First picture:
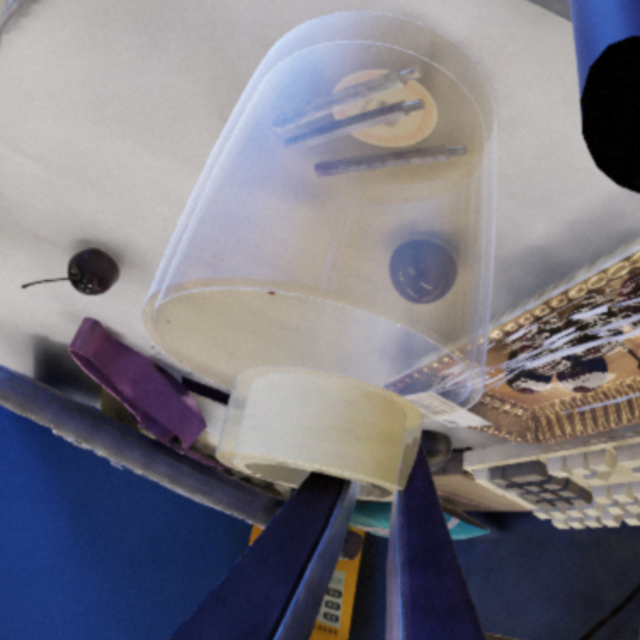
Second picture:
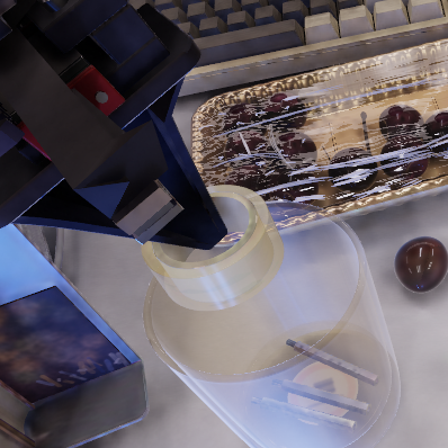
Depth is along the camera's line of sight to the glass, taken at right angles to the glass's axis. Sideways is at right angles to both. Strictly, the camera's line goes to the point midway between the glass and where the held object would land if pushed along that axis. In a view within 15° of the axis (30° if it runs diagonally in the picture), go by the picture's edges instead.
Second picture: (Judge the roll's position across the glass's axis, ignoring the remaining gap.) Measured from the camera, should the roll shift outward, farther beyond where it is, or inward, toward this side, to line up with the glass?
Inward
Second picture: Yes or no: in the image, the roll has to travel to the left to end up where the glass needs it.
No
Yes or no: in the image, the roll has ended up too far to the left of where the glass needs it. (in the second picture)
Yes
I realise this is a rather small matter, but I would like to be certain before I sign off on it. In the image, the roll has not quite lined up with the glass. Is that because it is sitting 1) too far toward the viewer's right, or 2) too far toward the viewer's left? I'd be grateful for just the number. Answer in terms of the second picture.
2
